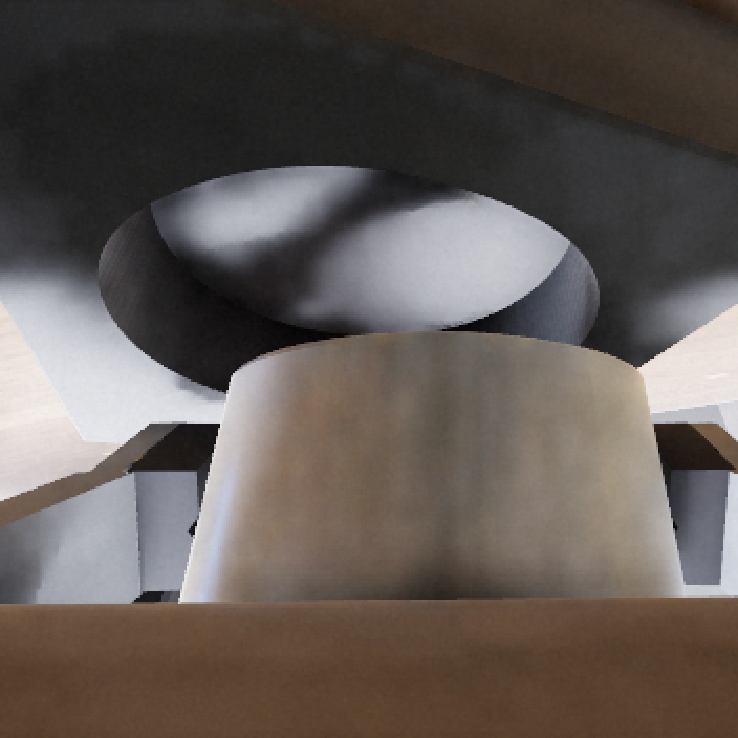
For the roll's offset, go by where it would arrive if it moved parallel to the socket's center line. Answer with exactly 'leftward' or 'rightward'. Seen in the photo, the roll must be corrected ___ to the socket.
leftward
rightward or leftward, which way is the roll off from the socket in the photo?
rightward
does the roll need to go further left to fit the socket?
yes
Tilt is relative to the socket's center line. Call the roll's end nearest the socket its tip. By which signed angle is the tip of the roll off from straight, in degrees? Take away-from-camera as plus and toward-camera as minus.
-7°
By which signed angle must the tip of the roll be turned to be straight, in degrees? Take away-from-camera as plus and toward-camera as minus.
+7°
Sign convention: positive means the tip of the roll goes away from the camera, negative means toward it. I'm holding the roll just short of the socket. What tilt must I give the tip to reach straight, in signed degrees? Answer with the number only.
7
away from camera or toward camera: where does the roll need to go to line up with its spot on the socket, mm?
toward camera, 15.0 mm
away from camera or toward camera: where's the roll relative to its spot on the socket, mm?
away from camera, 15.0 mm
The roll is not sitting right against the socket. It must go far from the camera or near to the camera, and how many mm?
Near to the camera, by 15.0 mm.
